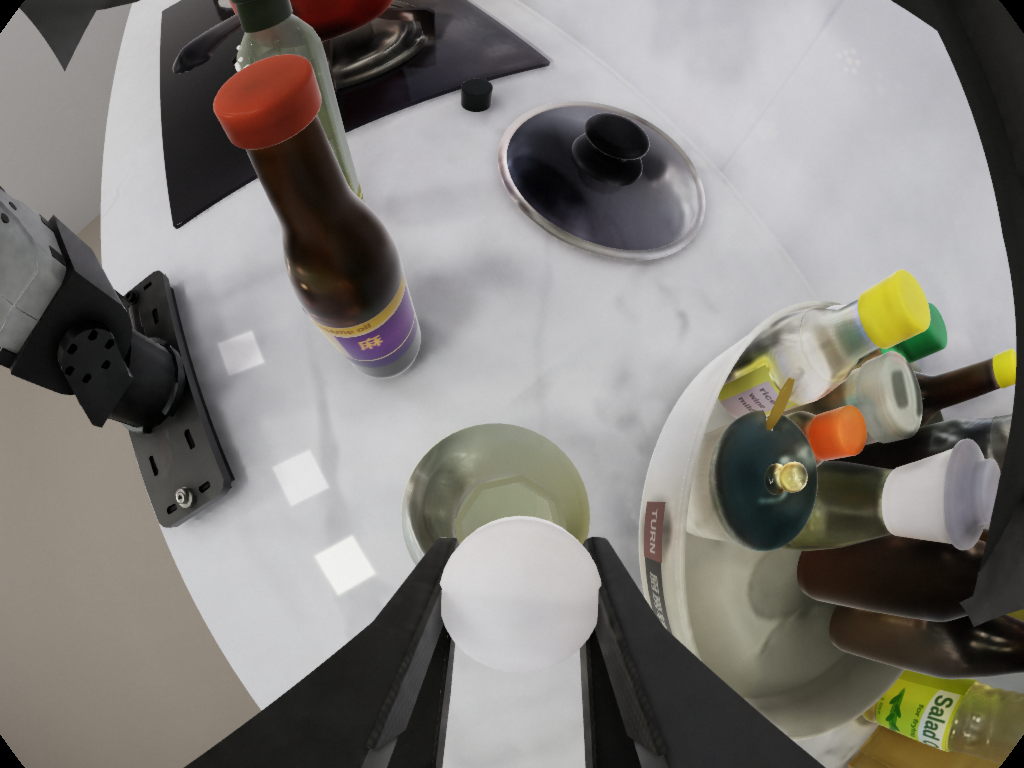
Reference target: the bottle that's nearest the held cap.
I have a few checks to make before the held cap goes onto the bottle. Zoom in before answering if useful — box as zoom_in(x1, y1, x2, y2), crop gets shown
zoom_in(350, 450, 650, 750)
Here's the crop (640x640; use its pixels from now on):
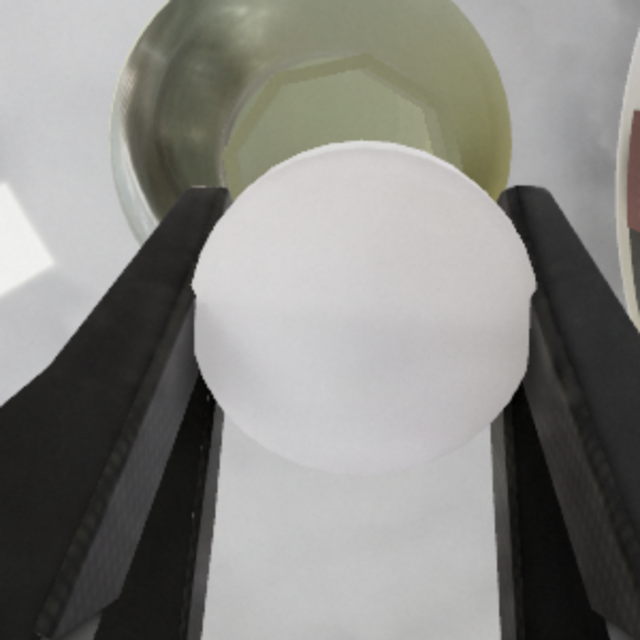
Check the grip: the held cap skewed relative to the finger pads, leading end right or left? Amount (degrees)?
left, 1°
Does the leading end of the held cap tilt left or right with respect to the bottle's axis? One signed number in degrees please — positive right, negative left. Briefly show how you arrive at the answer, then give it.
Leading end at (363, 293)
10 mm back along its center line: (364, 318)
If it were straight, that would be at (376, 317)
The difference has a component of 12.3 px left
At about 11.28 px/mm, that's 12.3 / 11.28 = 1.1 mm
Its tail end leans asin(1.1 / 10) = 6° that way, so its leading end points right
Answer: 6
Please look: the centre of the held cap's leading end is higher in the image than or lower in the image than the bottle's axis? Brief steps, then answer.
Leading end at (363, 293), bottle at (346, 175)
Gap along the axis ≈ 4.8 mm
Pushed straight on, it lands at (358, 283)
Its miss has a component of 108.7 px down in the image
Scale that way ≈ 9.3 px/mm
Offset = 108.7 / 9.3 = 11.7 mm
Answer: lower
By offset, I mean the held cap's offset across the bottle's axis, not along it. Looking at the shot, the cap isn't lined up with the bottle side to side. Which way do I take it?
Left
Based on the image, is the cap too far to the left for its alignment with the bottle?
No
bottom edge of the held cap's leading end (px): (363, 435)
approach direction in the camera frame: [-0.10, 0.25, 0.96]
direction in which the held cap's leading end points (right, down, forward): [0.01, 0.24, 0.97]
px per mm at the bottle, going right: 9.6
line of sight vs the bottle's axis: 8°
